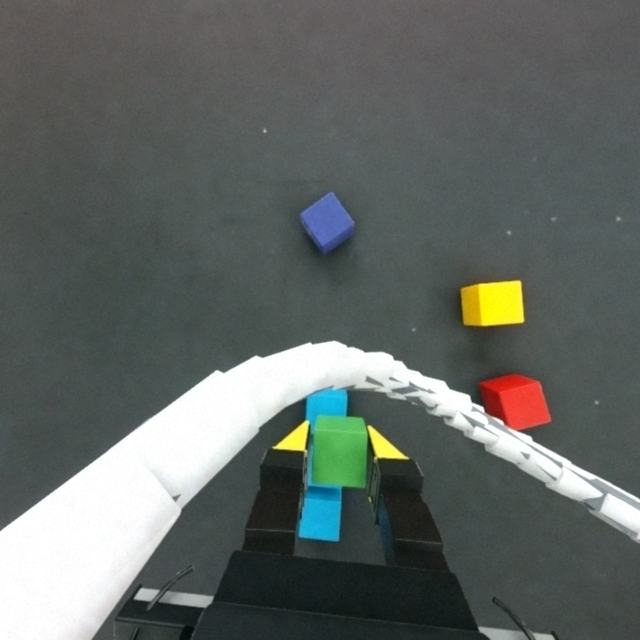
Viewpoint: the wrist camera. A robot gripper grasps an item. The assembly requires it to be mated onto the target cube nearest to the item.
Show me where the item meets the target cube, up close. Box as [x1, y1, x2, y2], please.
[280, 400, 390, 510]
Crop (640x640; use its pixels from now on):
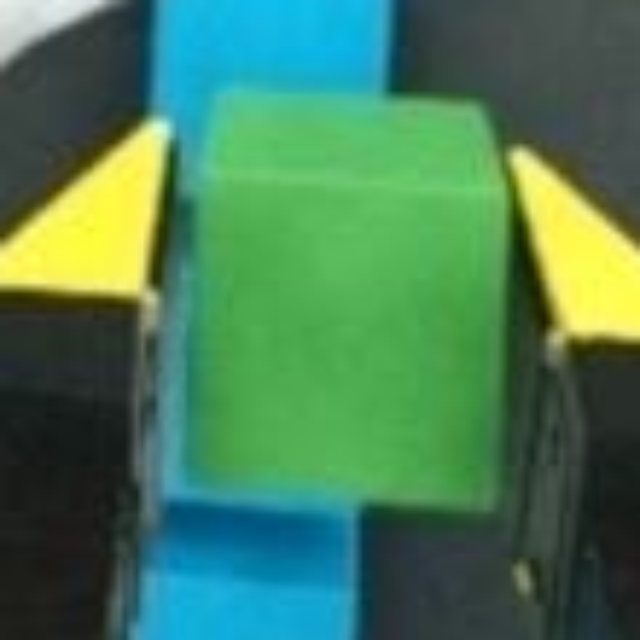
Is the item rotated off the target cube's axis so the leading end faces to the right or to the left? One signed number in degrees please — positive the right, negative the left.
0
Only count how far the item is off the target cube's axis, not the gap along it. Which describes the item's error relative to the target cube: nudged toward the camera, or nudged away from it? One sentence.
It's nudged away from the camera.
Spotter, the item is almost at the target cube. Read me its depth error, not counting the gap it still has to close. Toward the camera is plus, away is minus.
-6 mm
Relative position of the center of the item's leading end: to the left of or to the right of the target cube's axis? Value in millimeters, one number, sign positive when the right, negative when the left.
10
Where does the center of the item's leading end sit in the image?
(343, 228)
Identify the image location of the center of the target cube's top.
(267, 90)
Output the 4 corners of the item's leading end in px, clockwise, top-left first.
(216, 84), (482, 102), (472, 375), (204, 355)
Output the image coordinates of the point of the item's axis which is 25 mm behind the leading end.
(345, 319)
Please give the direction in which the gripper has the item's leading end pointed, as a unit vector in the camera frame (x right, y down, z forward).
[0.06, 0.06, 1.00]
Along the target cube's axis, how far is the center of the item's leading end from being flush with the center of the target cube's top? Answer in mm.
27 mm
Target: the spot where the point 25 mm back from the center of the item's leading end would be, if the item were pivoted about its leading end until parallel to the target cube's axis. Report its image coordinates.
(345, 337)
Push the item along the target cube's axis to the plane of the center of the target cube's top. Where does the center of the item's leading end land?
(341, 140)
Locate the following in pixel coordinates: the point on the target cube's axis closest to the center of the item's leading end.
(258, 171)
